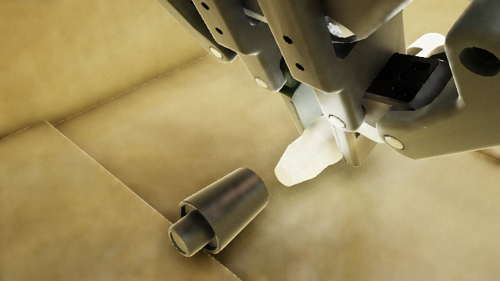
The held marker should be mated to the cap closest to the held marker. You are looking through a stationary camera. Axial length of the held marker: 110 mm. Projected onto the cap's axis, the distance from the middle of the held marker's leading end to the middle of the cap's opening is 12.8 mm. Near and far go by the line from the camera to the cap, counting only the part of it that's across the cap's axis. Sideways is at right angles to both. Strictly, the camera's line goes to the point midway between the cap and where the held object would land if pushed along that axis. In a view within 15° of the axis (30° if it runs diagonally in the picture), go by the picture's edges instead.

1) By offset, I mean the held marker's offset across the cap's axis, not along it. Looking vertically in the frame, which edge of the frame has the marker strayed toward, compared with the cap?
The bottom edge

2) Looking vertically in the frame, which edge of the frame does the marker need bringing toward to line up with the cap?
The top edge
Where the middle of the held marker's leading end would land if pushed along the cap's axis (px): (258, 196)

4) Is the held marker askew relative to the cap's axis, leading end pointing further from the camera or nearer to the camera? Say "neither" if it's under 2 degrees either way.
Further

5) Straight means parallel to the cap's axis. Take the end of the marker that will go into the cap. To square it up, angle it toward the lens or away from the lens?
Toward the lens
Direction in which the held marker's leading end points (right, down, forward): [-0.70, 0.50, -0.51]
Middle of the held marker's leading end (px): (283, 176)
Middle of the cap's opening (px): (251, 187)
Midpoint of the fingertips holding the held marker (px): (343, 130)
